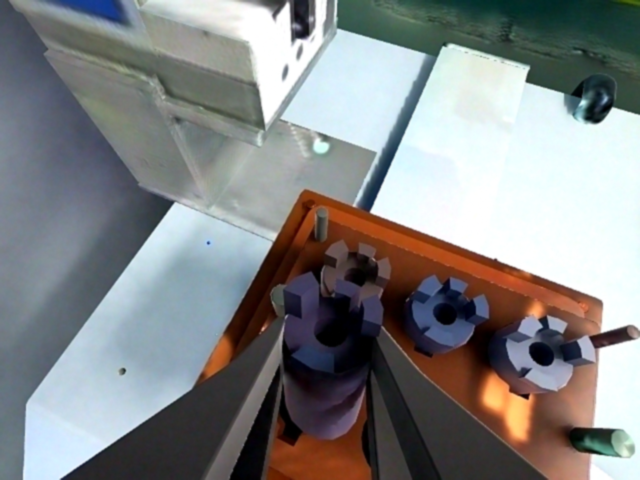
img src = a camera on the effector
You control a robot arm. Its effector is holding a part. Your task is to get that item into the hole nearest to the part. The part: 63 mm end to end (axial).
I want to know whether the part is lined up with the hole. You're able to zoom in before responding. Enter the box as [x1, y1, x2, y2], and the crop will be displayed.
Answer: [180, 200, 450, 470]
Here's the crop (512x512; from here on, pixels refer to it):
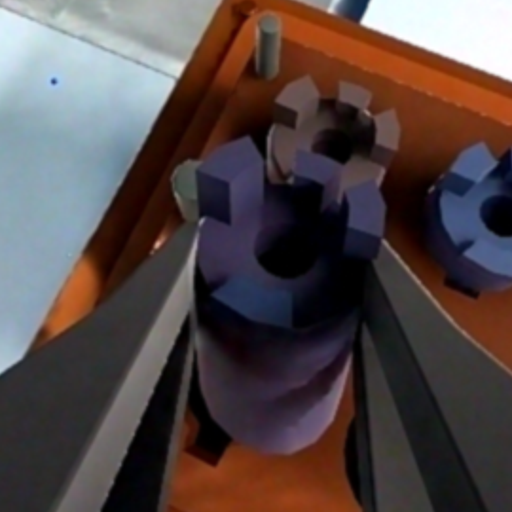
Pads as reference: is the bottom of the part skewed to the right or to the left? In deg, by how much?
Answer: 0°
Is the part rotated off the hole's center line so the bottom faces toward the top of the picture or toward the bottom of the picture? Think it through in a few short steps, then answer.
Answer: Bottom at [271, 381]
50 mm back along its center line: [280, 252]
If it were straight, that would be at [279, 366]
The difference has a component of 116.8 px toward the top of the picture
At about 6.96 px/mm, that's 116.8 / 6.96 = 16.8 mm
Its top leans asin(16.8 / 50) = 20° that way, so its bottom points toward the bottom of the picture
=> down
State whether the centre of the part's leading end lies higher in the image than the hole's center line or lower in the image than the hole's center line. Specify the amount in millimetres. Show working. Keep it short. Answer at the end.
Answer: Bottom at [271, 381], hole at [231, 381]
Gap along the axis ≈ 10.6 mm
Pushed straight in, it lands at [270, 383]
Its miss has a component of 2.4 px toward the bottom of the picture
Scale that way ≈ 4.91 px/mm
Offset = 2.4 / 4.91 = 0.5 mm
=> lower, 0.5 mm
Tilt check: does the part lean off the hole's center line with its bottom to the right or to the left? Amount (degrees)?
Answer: left, 1°
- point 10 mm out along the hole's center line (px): [229, 379]
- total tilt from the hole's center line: 20°
